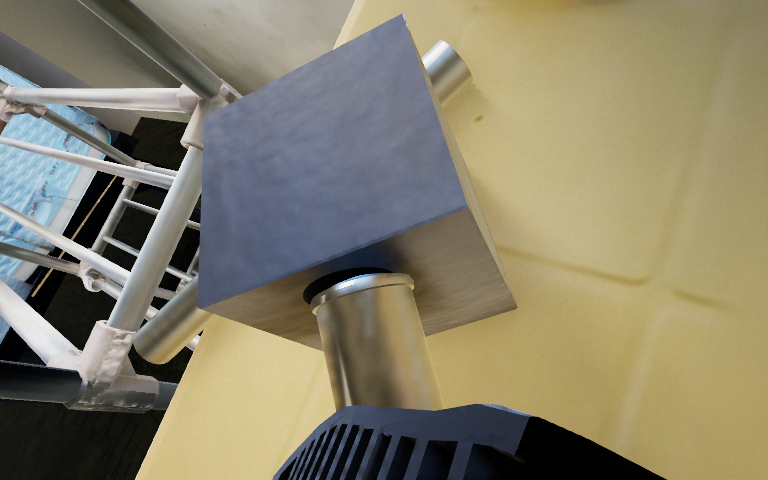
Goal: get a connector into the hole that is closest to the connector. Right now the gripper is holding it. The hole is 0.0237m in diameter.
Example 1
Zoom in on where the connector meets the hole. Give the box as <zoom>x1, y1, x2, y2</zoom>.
<zoom>170, 150, 480, 460</zoom>
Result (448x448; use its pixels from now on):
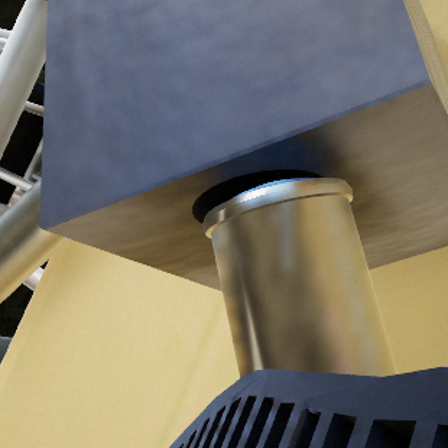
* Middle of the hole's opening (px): (263, 202)
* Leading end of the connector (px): (272, 186)
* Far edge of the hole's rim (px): (268, 228)
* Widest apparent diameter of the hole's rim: 142 px
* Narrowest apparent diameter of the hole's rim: 57 px
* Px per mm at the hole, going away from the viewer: 2.4
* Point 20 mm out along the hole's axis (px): (283, 323)
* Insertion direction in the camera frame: [-0.18, -0.85, 0.49]
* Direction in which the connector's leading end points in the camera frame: [-0.25, -0.92, 0.31]
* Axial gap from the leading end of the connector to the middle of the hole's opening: 1.7 mm
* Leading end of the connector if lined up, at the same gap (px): (265, 212)
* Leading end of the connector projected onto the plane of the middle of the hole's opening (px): (271, 176)
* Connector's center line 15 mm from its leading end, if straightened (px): (289, 282)
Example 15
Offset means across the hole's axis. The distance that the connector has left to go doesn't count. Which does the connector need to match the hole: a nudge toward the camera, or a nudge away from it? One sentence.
It needs a nudge away from the camera.
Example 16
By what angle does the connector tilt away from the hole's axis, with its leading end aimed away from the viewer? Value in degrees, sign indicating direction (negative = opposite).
-11
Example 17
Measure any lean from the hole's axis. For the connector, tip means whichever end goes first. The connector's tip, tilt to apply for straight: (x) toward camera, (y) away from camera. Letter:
y
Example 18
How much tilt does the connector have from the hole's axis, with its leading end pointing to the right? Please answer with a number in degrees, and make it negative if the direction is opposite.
-4
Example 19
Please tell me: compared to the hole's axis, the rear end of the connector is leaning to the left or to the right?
Right
